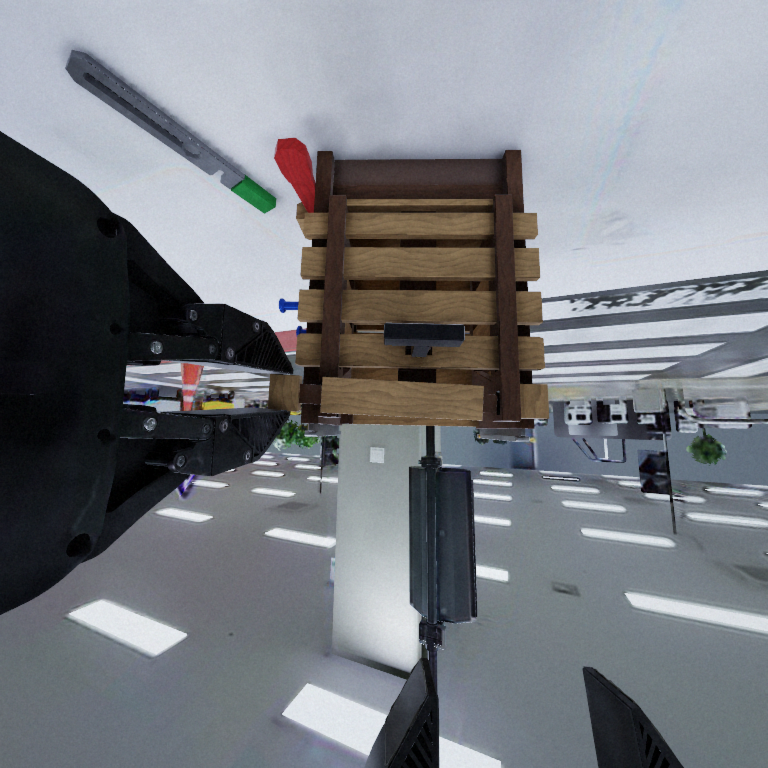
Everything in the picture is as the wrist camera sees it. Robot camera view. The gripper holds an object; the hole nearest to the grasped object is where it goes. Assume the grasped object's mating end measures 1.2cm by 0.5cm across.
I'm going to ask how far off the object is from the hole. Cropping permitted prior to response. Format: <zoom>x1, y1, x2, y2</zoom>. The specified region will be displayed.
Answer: <zoom>430, 350, 530, 450</zoom>
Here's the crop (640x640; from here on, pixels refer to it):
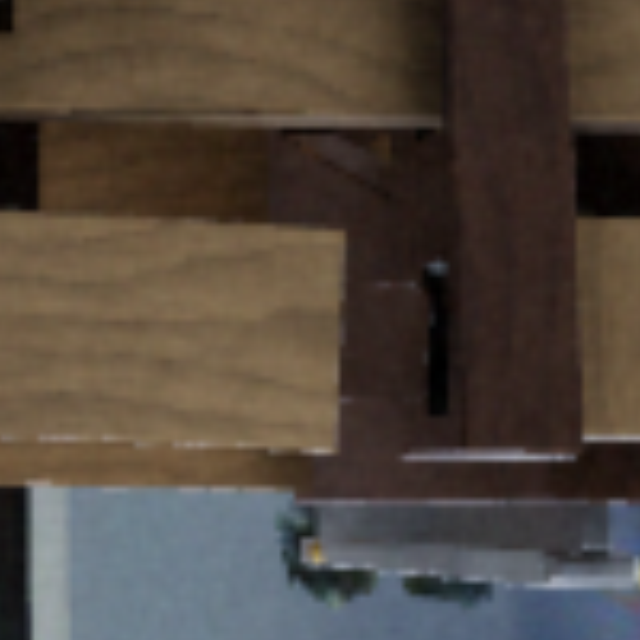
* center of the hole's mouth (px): (435, 338)
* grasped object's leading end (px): (422, 344)
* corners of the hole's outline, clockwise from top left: (424, 271), (442, 264), (446, 408), (428, 411)
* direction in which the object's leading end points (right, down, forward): [1.00, 0.06, 0.07]
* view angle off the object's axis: 66 deg
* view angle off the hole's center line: 72 deg
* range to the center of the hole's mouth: 21.7 cm
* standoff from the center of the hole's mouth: 2.1 mm
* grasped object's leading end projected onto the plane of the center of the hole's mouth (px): (443, 344)
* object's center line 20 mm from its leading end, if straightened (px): (222, 340)
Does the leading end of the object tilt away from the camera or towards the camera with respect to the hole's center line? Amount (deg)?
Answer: 6 deg away
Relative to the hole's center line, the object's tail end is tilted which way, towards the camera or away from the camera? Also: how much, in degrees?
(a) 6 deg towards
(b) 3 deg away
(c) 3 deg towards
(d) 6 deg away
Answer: a
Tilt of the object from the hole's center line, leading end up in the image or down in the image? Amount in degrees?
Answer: 2 deg down
